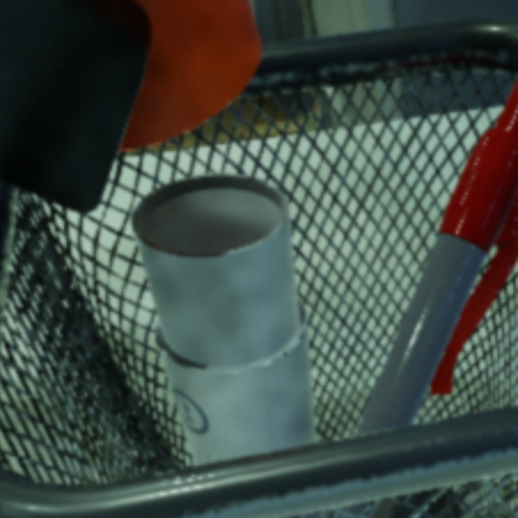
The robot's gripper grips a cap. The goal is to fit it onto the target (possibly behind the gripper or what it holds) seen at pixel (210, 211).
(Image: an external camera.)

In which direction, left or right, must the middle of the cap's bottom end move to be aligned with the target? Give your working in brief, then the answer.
Leading end at [159, 81], target at [210, 211]
Gap along the axis ≈ 17.9 mm
Pushed straight on, it lands at [190, 222]
Its miss has a component of 21.9 px left
Scale that way ≈ 6.79 px/mm
Offset = 21.9 / 6.79 = 3.2 mm
=> Right
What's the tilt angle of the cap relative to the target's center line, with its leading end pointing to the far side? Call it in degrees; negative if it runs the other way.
5
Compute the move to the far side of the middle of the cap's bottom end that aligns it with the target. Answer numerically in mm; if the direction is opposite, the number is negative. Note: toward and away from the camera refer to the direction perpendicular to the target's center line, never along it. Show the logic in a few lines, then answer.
Leading end at [159, 81], target at [210, 211]
Gap along the axis ≈ 17.9 mm
Pushed straight on, it lands at [190, 222]
Its miss has a component of 7.4 px to the near side
Scale that way ≈ 3.56 px/mm
Offset = 7.4 / 3.56 = 2.1 mm
=> 2.1
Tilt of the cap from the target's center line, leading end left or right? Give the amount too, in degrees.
Right, 13°
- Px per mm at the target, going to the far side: 3.5
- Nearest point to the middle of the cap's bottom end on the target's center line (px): [183, 71]
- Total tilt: 14°
